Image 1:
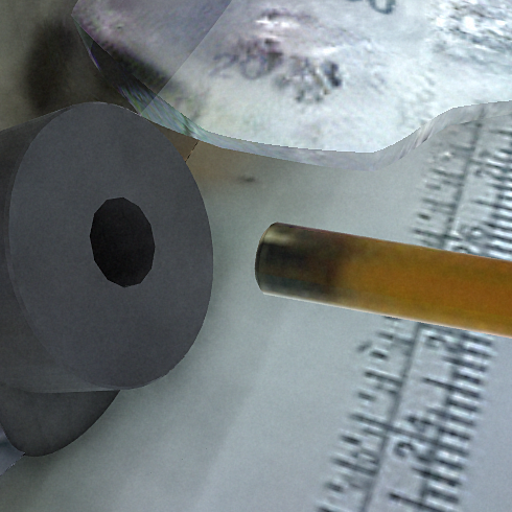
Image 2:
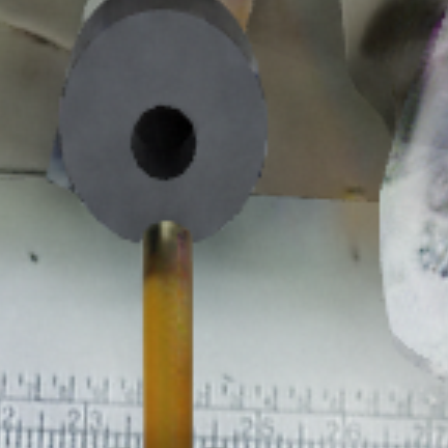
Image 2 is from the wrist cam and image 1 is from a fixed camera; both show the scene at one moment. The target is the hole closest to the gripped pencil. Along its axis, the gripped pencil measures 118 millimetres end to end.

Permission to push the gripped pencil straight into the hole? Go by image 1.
Not yet. Tilt the gripped pencil's rear end 19° up in the image and 17° toward the camera, pivoting on its leading end. Shift the gripped pencil 6 mm up in the image and 6 mm toward the camera. Then slide it straight in.
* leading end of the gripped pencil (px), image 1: [263, 256]
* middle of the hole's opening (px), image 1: [123, 241]
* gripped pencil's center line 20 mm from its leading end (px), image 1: [388, 278]
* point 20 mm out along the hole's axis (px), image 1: [213, 224]
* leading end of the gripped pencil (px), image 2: [166, 235]
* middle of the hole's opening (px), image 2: [163, 144]
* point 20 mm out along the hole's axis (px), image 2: [164, 184]
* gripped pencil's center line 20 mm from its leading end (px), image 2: [167, 315]
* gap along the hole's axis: 24 mm
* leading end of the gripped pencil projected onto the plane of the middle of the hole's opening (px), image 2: [165, 185]
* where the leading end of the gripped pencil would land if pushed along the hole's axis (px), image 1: [154, 274]
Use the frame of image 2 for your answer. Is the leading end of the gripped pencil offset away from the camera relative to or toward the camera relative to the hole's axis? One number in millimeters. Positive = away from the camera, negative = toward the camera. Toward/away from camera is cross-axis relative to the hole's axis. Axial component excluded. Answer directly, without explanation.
9
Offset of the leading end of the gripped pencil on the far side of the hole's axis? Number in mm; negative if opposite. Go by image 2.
9
